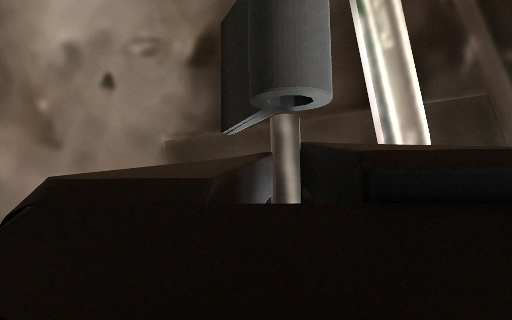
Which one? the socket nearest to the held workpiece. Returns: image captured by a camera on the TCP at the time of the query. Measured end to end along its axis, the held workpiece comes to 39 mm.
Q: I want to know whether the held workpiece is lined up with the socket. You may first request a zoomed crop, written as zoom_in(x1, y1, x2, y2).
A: zoom_in(190, 50, 360, 220)
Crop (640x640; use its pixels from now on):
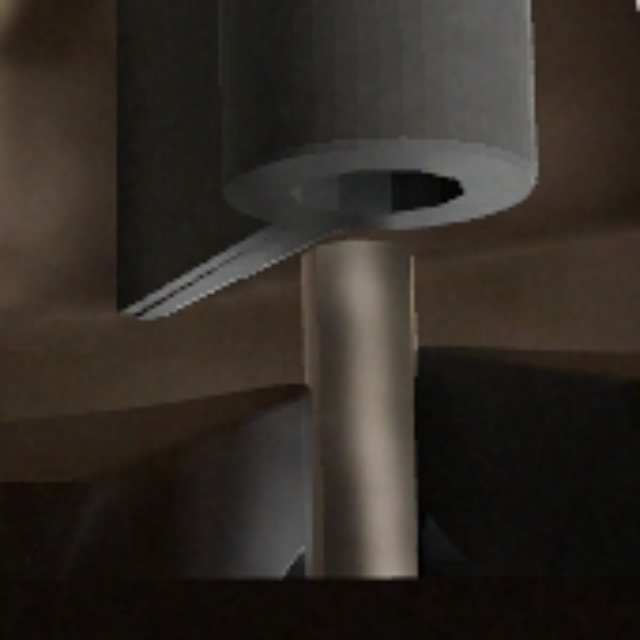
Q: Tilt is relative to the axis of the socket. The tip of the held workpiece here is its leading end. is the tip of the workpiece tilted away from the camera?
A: yes
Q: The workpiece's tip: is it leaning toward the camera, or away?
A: away
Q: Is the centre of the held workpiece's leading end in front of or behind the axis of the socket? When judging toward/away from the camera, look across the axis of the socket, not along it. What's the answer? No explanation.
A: behind
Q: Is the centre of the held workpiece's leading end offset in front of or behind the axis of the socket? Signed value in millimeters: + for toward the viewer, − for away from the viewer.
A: -8.6
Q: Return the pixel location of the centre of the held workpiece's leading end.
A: (357, 256)
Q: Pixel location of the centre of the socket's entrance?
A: (378, 192)
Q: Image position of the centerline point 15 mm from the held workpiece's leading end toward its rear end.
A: (363, 462)
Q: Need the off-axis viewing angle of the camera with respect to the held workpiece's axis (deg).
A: 72
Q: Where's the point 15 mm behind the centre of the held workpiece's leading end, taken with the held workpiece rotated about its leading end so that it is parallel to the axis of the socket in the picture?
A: (361, 464)
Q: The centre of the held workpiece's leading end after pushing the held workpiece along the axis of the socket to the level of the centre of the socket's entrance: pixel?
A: (356, 225)
